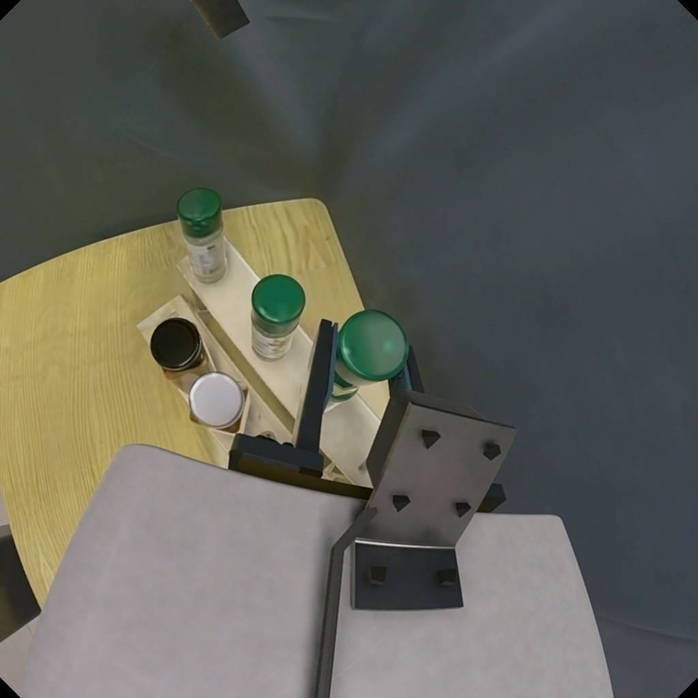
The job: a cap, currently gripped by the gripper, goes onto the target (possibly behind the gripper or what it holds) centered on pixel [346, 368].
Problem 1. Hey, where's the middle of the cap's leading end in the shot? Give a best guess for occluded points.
(361, 354)

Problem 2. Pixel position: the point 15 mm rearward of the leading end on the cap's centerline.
(370, 347)

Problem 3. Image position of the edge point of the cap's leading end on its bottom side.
(361, 386)

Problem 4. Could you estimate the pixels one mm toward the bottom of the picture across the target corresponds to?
1.6

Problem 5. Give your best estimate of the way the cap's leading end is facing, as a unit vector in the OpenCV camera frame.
[-0.26, 0.23, 0.94]

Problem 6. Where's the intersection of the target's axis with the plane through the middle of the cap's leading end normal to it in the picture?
(361, 354)

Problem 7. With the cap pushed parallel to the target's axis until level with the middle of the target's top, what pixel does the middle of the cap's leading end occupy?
(346, 368)

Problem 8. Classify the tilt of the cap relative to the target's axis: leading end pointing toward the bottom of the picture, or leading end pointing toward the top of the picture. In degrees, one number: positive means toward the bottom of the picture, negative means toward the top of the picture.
-4
